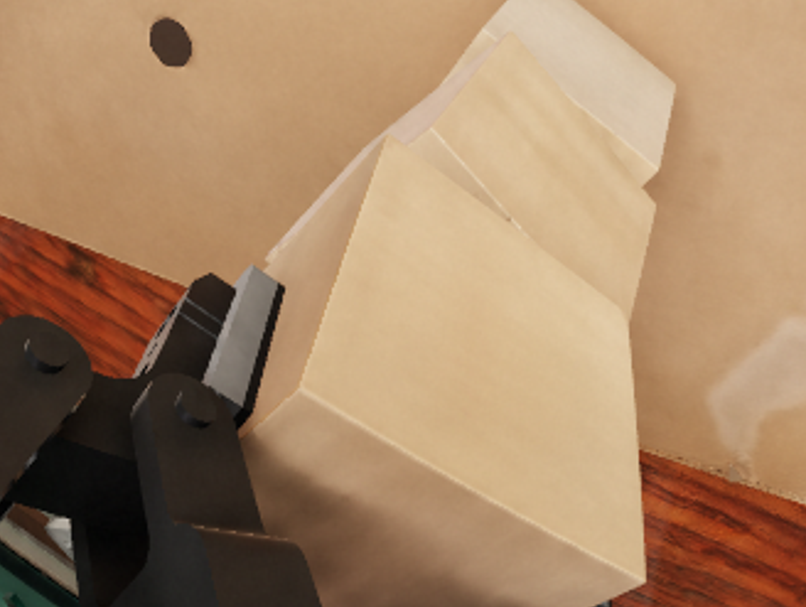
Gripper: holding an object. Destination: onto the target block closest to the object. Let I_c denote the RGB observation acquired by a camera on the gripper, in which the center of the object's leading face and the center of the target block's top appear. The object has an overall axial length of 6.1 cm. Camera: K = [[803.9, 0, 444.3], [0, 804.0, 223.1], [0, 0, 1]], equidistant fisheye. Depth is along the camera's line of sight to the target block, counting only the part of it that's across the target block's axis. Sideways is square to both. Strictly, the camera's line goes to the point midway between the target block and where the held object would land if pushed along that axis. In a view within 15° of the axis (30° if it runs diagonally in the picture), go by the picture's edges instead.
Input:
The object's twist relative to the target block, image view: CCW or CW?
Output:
CCW

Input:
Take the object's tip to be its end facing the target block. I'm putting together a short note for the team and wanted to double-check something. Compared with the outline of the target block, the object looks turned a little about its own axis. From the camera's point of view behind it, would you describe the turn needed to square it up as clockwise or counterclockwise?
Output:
Clockwise

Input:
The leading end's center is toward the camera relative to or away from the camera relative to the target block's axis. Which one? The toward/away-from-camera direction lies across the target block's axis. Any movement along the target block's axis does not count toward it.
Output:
toward

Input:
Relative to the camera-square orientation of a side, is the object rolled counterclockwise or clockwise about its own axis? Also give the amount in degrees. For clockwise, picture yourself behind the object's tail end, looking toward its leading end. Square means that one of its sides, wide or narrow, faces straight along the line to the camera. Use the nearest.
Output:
clockwise, 29°

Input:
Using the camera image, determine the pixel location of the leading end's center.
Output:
(420, 312)

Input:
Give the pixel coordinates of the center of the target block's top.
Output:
(432, 302)

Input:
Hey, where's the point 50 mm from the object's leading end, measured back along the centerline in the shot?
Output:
(377, 519)

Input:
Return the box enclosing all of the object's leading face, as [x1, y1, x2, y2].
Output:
[229, 130, 628, 445]

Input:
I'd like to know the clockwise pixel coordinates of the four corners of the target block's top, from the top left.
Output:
(261, 259), (431, 124), (626, 347), (433, 433)

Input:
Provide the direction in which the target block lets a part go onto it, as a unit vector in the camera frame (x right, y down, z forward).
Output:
[0.33, -0.52, 0.79]

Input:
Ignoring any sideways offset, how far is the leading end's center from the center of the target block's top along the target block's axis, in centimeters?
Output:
1.07 cm

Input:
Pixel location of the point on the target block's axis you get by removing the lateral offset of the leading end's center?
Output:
(414, 332)

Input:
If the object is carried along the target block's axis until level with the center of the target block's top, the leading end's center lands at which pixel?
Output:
(438, 282)
